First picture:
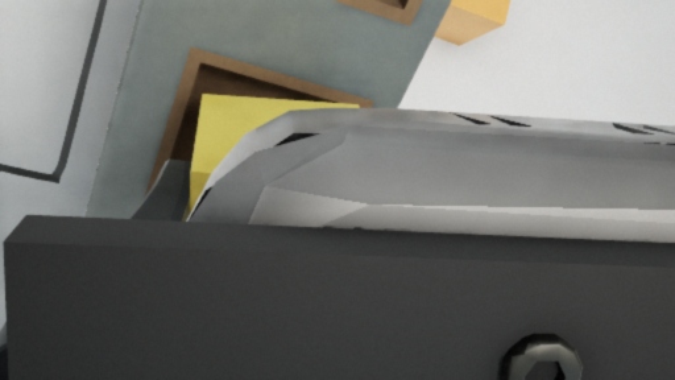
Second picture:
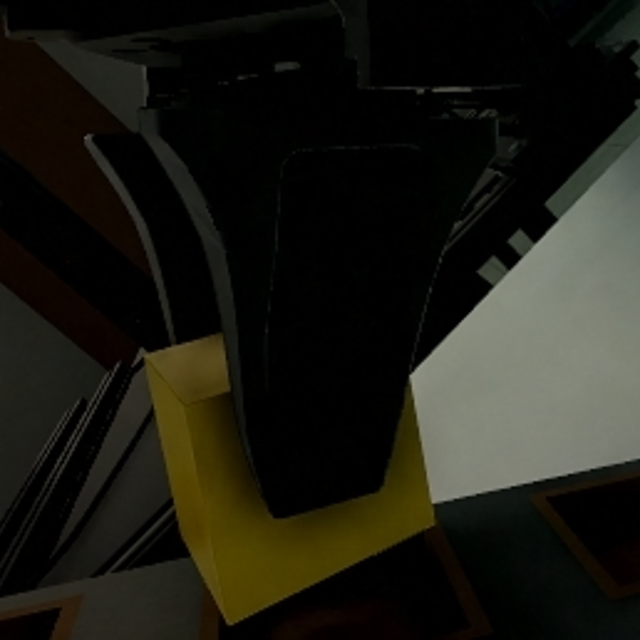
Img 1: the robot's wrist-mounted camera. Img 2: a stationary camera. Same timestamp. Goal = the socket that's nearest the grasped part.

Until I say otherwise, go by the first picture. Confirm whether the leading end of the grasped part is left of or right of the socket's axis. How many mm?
right, 5.3 mm
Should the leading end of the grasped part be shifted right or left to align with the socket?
left
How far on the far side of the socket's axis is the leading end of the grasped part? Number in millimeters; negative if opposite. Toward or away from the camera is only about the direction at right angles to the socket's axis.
-3.7
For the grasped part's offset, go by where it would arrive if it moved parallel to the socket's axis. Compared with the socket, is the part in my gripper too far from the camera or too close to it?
It's too close to the camera.
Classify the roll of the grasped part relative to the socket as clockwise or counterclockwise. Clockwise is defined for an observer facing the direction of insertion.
counterclockwise
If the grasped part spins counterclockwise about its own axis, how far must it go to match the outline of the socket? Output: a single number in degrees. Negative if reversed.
-14
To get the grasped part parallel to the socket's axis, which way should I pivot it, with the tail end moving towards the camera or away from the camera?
away
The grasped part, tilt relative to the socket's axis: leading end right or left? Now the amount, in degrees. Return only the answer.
0°
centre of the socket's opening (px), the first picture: (255, 151)
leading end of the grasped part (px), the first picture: (275, 168)
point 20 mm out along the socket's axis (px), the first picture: (256, 195)
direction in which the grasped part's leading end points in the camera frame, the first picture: [-0.09, -0.51, 0.86]
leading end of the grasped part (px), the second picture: (304, 530)
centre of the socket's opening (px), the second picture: (337, 596)
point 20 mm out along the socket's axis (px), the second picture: (330, 499)
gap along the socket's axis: 13.2 mm
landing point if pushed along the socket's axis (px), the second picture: (308, 594)
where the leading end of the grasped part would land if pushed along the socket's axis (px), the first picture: (274, 140)
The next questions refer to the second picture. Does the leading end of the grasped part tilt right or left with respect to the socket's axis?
right
